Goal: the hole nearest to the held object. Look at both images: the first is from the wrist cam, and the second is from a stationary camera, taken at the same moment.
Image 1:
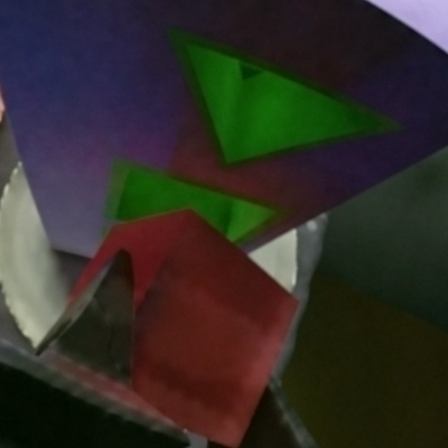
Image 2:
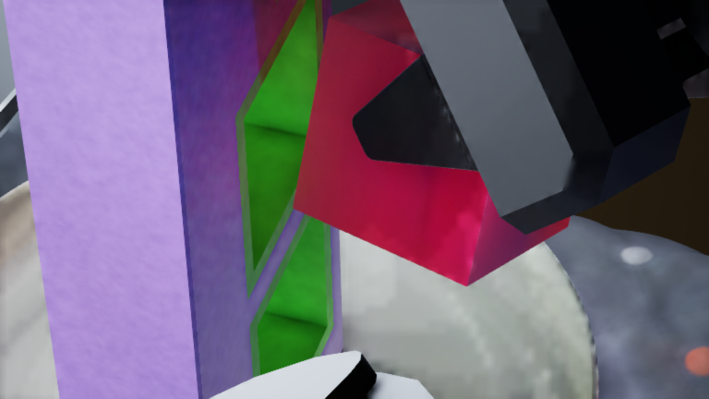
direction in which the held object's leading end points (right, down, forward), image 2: [-0.82, -0.37, 0.43]
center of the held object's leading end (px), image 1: (200, 260)
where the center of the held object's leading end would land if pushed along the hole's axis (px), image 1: (211, 206)
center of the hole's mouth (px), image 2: (284, 129)
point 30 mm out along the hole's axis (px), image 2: (399, 154)
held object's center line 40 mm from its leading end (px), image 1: (145, 370)
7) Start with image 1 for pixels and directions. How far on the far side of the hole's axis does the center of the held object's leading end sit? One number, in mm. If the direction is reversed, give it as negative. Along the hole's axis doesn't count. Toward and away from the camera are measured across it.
-12.6
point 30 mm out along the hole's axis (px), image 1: (169, 292)
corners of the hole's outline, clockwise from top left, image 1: (127, 168), (277, 211), (225, 247), (115, 218)
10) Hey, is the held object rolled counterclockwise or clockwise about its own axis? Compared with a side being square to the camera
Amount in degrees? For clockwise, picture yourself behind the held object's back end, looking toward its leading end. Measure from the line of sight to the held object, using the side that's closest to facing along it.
clockwise, 31 deg
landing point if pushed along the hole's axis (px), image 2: (289, 72)
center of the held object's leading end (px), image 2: (365, 88)
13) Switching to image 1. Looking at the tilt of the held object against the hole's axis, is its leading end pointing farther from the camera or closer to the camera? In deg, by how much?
farther, 4 deg
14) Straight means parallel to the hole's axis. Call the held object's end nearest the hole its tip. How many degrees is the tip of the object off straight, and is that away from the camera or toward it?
4°, away from the camera
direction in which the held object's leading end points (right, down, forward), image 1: [0.42, -0.85, 0.30]
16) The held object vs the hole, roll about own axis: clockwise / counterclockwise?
clockwise
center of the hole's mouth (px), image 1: (185, 214)
